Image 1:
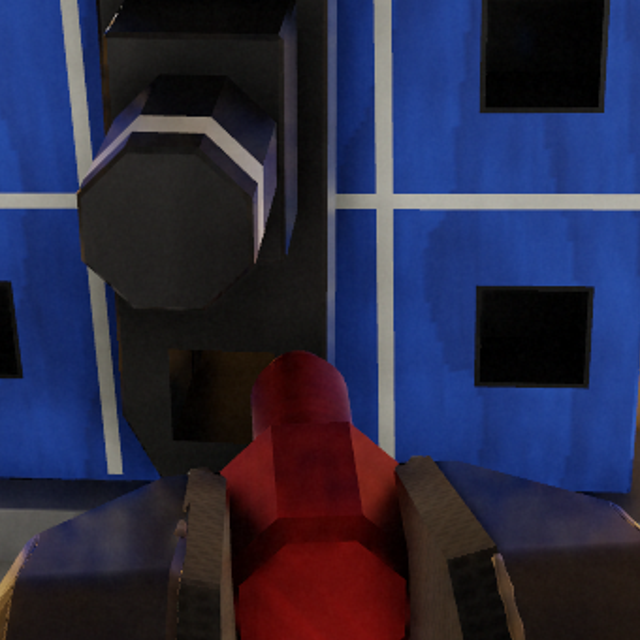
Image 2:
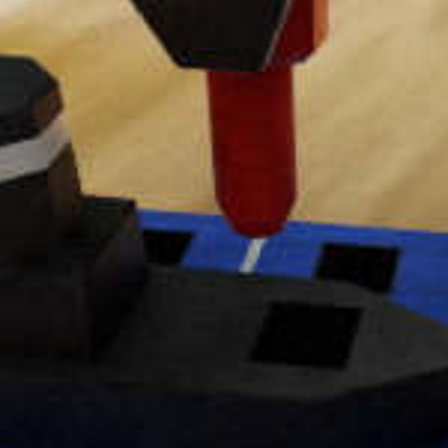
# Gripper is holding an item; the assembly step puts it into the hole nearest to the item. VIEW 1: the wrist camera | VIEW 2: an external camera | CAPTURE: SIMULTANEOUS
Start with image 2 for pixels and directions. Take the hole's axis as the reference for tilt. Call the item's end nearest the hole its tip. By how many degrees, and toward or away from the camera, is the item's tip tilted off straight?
8 degrees, toward the camera.

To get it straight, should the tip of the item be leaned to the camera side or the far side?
Lean it 8° to the far side.

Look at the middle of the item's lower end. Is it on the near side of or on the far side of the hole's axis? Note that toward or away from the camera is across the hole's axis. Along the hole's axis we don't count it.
far side

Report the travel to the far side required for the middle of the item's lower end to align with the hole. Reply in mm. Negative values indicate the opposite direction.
-7.2
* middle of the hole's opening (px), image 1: (222, 397)
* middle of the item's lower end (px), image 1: (297, 376)
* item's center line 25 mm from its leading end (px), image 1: (320, 590)
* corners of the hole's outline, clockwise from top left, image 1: (167, 348), (275, 352), (276, 445), (172, 440)
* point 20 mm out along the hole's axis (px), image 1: (180, 555)
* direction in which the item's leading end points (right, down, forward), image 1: [-0.01, -0.50, 0.87]
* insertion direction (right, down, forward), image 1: [0.14, -0.51, 0.85]
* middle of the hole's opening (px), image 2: (307, 334)
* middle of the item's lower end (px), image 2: (258, 229)
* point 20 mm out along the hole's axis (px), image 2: (292, 114)
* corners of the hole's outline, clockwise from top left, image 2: (272, 299), (363, 308), (345, 370), (246, 361)
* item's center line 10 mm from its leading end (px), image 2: (252, 114)
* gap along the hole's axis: 5.6 mm
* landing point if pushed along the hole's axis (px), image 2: (263, 283)
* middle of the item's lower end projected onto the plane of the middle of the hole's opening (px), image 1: (304, 337)

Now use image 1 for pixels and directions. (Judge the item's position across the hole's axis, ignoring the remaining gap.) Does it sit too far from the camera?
No.

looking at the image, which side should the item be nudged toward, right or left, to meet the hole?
left

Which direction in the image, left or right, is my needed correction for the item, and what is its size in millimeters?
Left, 4.7 mm
